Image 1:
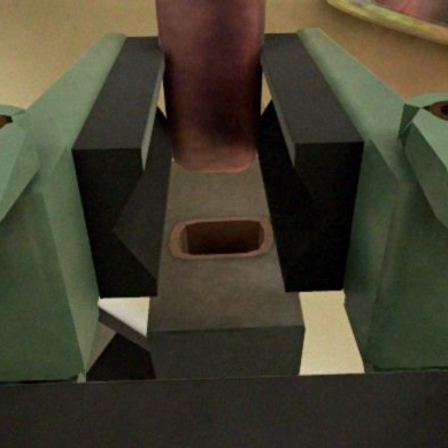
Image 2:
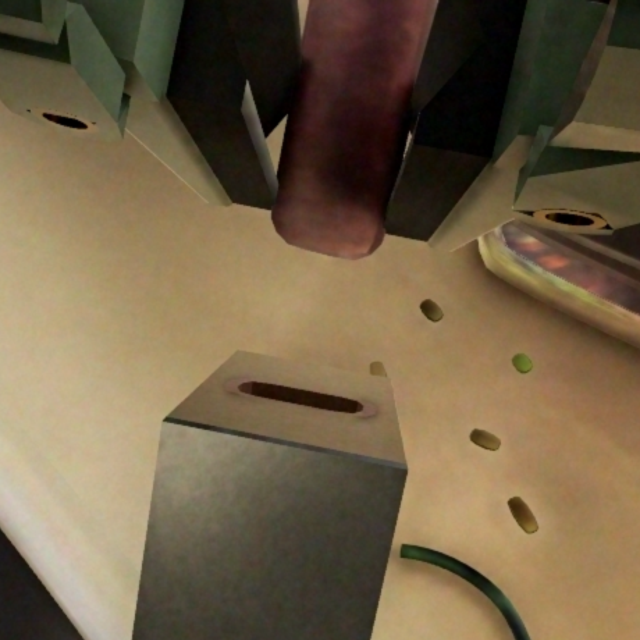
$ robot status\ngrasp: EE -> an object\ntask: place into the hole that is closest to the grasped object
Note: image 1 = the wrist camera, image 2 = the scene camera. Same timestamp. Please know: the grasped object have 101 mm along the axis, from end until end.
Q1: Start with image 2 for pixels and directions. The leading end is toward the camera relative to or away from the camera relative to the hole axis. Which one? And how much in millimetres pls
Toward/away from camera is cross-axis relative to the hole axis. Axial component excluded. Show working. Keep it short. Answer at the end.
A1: Image 2: leading end at (325, 254), hole at (301, 396)
Image 1: leading end at (217, 165), hole at (221, 237)
Let g be the gap along the axis, d the offset away from image 2's camera, and s the offset to the right in image 2
s ≈ -0.3 mm
In image 2 it looks 22.9 mm out along the axis: 0.98 g + 0.22 d = 22.9
In image 1 it looks 15.3 mm out along the axis: 0.71 g + 0.7 d + 0.03 s = 15.3
Solving: g = 23.9 mm, d = -2.4 mm
Final answer: toward, 2.4 mm
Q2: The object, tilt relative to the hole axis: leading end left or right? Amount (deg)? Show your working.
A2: Leading end at (325, 254)
30 mm back along its center line: (364, 53)
If it were straight, that would be at (361, 53)
The difference has a component of 2.6 px right
At about 6.7 px/mm, that's 2.6 / 6.7 = 0.4 mm
Its rear end leans asin(0.4 / 30) = 1° that way, so its leading end points left
Final answer: left, 1 deg
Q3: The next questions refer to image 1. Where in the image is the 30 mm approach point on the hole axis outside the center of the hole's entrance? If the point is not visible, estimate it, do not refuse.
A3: (217, 135)
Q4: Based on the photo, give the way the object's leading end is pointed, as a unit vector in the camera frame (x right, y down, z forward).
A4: [0.02, 0.72, 0.70]
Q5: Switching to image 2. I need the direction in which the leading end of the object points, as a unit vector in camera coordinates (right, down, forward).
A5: [-0.18, 0.95, 0.24]
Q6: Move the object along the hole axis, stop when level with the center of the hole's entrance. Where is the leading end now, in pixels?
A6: (298, 399)
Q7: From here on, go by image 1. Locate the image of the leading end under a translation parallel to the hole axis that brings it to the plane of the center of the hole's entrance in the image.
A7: (221, 244)
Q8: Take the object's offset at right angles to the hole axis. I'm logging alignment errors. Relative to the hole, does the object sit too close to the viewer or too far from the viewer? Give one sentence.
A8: It sits too close to the viewer.
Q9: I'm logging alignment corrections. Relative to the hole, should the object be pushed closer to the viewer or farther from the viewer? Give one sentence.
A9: It should be pushed farther from the viewer.
